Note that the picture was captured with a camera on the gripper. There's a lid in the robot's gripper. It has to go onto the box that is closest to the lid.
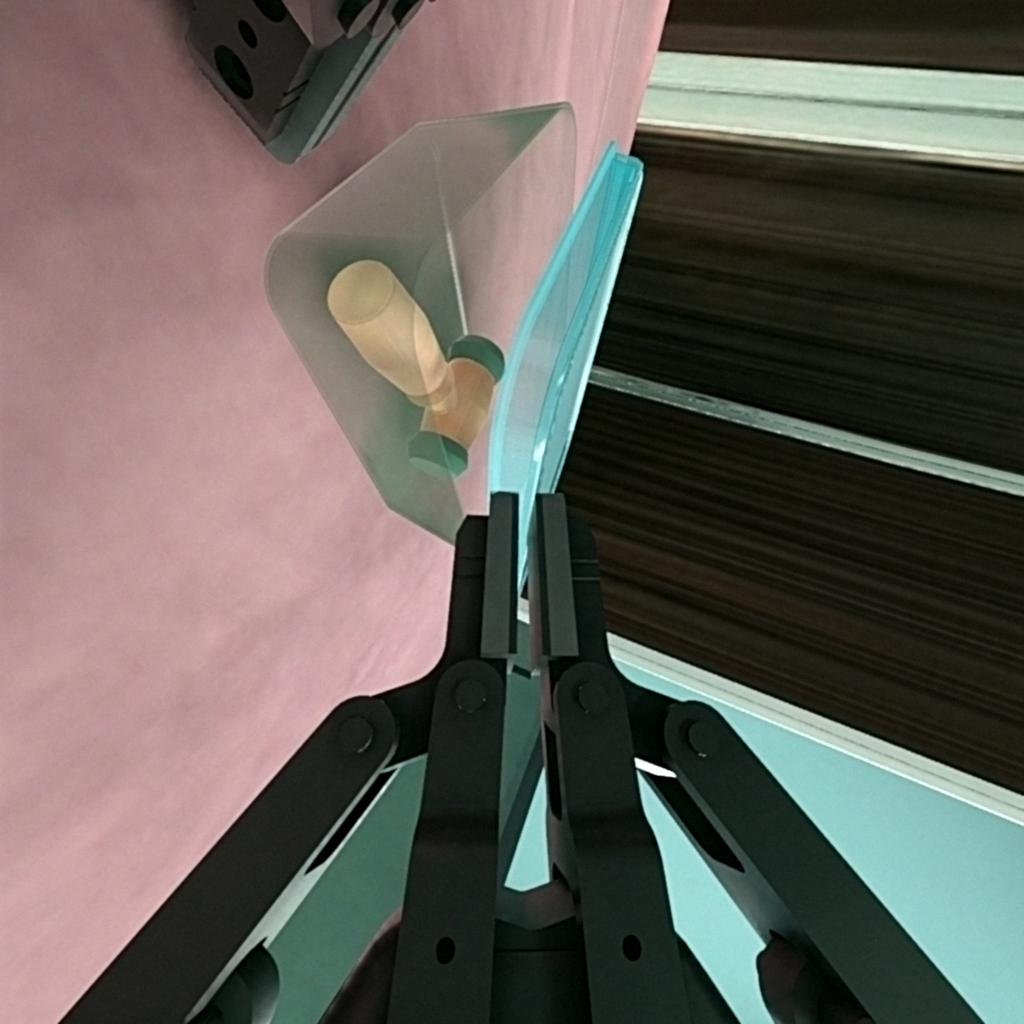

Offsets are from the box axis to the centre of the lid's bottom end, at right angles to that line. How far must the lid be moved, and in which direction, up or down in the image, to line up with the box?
14 mm up
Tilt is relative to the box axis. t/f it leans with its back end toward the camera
false
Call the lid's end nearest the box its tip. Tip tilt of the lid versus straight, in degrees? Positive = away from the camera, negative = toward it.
-8°
